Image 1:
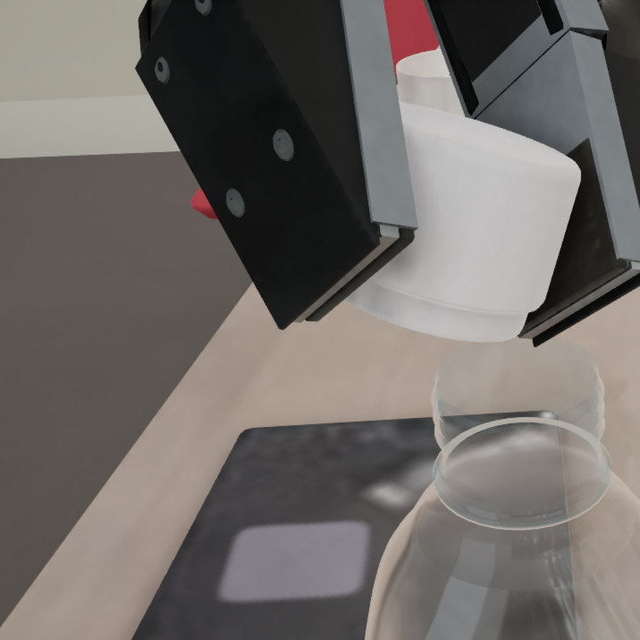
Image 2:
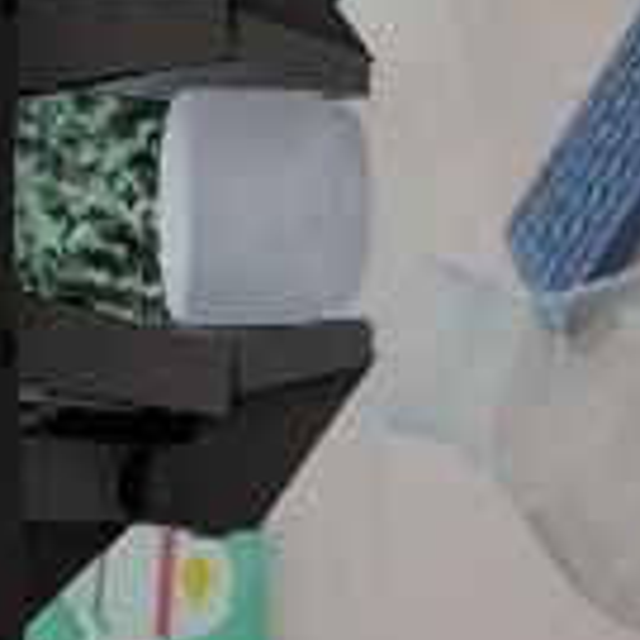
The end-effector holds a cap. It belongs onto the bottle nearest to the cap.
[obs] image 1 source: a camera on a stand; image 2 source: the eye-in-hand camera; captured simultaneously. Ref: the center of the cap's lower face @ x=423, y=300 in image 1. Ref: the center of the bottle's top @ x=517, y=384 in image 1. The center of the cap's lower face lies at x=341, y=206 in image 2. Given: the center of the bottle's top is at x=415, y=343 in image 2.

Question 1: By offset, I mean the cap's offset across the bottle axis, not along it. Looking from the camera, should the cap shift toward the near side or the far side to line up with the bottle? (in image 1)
Far side

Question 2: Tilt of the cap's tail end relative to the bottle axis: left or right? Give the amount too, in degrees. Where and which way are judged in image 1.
Right, 20°

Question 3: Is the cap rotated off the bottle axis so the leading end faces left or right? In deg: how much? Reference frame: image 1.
Left, 20°

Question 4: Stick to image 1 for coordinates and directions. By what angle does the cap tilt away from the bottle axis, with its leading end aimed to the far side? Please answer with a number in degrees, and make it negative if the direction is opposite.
-10

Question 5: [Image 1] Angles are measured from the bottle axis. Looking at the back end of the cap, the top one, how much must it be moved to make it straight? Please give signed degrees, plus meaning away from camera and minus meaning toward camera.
-10°
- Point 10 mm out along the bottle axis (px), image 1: x=514, y=327
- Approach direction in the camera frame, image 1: [0.07, 0.87, 0.49]
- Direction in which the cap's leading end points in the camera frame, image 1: [-0.28, 0.90, 0.32]
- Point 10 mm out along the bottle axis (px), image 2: x=355, y=319
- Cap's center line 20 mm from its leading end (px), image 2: x=204, y=206
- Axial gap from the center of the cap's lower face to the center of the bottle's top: 18.3 mm
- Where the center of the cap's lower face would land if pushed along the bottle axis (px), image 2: x=449, y=254
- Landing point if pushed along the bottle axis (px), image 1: x=434, y=409
